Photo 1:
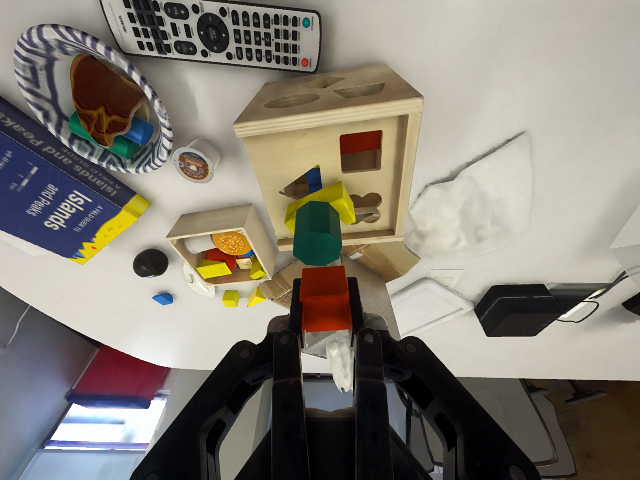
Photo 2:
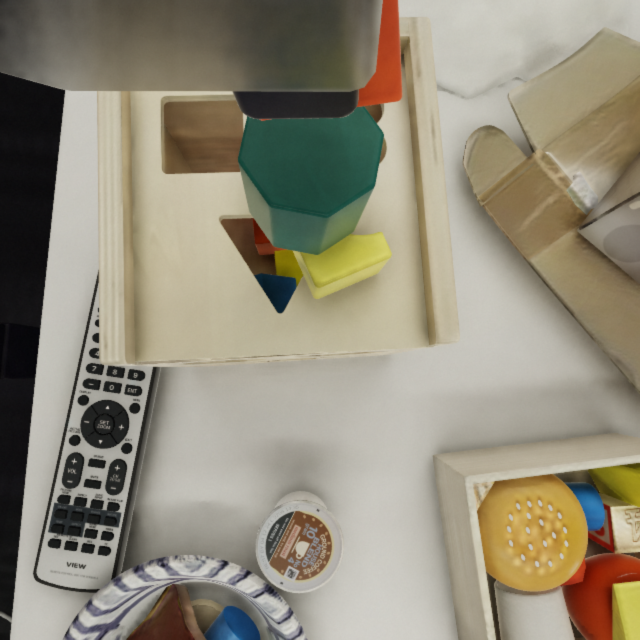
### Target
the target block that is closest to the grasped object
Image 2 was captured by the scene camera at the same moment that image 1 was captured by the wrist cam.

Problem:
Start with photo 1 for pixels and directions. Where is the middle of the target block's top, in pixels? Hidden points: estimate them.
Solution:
(317, 250)
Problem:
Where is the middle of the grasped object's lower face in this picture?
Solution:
(324, 283)
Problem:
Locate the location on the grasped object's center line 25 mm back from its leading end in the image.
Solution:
(326, 310)
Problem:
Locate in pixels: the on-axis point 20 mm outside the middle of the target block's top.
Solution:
(316, 271)
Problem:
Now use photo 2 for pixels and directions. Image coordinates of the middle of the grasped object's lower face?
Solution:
(327, 50)
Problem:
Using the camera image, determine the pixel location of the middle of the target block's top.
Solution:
(311, 145)
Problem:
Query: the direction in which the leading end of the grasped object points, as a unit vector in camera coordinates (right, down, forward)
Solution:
[0.20, 0.14, 0.97]
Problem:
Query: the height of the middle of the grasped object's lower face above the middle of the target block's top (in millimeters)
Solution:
29.1 mm
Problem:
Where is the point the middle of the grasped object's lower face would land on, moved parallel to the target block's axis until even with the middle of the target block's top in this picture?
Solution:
(321, 125)
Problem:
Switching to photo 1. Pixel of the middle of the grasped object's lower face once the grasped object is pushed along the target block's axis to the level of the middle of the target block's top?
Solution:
(324, 253)
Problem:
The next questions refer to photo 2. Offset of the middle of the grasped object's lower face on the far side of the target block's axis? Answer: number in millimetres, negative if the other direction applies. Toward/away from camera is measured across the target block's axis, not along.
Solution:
+5.9
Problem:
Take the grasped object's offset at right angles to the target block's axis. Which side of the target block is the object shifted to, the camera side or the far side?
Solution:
The far side, 5.9 mm.
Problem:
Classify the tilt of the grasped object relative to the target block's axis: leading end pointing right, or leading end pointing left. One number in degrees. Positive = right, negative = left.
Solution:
+14
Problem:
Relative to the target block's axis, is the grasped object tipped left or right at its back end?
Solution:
Left
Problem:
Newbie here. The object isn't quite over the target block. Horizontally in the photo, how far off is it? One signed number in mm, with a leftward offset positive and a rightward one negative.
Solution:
-2.5 mm
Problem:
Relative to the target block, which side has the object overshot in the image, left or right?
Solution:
Right
